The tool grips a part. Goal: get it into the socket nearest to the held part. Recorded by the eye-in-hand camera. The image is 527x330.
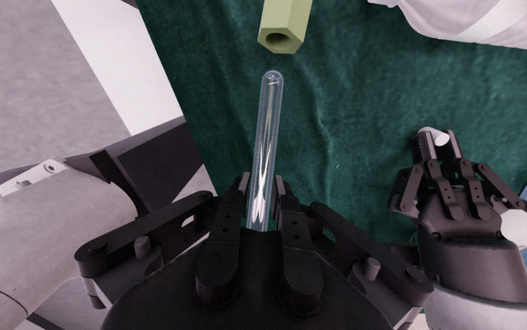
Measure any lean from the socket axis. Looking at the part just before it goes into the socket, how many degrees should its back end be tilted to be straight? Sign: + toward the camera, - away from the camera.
-6°
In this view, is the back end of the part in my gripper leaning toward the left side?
No
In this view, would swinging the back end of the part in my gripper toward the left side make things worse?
No
